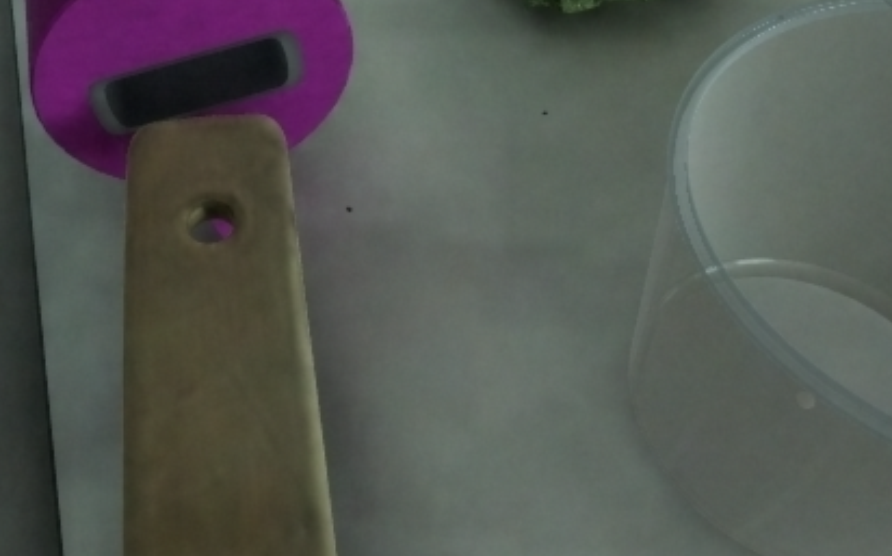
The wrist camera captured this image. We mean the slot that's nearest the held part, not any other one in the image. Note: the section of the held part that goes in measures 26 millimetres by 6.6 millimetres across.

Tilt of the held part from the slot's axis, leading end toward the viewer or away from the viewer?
toward
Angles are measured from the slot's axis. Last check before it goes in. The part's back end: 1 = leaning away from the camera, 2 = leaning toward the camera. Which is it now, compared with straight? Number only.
1
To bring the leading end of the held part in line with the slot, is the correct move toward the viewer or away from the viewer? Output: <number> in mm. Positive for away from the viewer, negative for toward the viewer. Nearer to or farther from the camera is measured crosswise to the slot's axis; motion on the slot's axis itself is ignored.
0.0
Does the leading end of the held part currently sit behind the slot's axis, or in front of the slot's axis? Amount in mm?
0.0 mm
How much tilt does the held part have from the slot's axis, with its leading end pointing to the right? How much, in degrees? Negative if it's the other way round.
8
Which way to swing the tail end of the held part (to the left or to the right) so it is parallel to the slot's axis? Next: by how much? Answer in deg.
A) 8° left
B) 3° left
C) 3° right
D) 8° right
D
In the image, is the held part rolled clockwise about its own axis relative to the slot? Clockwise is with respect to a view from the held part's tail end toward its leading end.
yes
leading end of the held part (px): (206, 123)
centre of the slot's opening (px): (198, 84)
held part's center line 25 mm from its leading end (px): (213, 259)
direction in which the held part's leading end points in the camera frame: [-0.09, -0.84, 0.54]
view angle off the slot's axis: 45°
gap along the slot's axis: 9.2 mm
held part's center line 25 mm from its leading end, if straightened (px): (235, 246)
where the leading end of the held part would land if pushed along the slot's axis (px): (197, 84)
